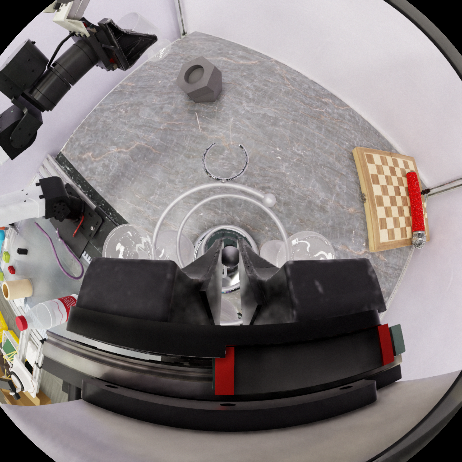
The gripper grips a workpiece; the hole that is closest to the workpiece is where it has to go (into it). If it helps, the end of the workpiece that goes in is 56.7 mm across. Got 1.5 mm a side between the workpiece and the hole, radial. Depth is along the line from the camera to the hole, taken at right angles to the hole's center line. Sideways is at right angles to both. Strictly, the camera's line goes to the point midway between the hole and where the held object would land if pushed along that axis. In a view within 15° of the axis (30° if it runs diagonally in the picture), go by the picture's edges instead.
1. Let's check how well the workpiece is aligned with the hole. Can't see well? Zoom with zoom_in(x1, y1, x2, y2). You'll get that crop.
zoom_in(90, 0, 210, 120)
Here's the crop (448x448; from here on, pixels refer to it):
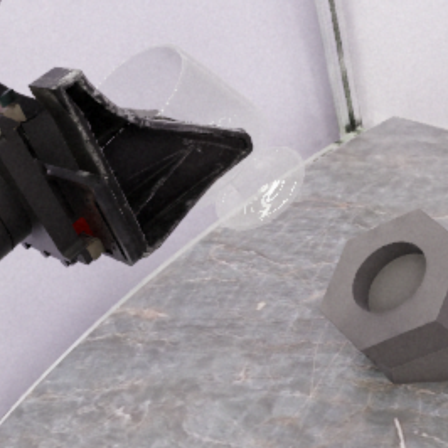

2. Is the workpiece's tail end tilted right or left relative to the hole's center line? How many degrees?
Right, 2 degrees

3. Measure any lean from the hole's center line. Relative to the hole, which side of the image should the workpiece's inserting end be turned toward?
Right

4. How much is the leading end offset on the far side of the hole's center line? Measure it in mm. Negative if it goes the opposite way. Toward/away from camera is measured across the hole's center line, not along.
-6.6

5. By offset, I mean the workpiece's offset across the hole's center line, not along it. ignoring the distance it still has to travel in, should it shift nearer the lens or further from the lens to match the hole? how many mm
further from the lens, 6.6 mm

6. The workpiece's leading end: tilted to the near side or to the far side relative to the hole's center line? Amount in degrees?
Far side, 7 degrees

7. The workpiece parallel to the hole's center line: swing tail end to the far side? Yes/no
Yes
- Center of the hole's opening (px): [388, 276]
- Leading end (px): [261, 189]
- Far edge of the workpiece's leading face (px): [235, 173]
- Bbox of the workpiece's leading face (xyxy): [219, 149, 305, 231]
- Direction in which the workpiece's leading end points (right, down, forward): [0.26, -0.31, 0.91]
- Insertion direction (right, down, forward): [0.37, -0.24, 0.90]
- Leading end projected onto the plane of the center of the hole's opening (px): [394, 279]
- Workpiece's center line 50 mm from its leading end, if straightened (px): [199, 152]
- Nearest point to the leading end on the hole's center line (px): [254, 187]
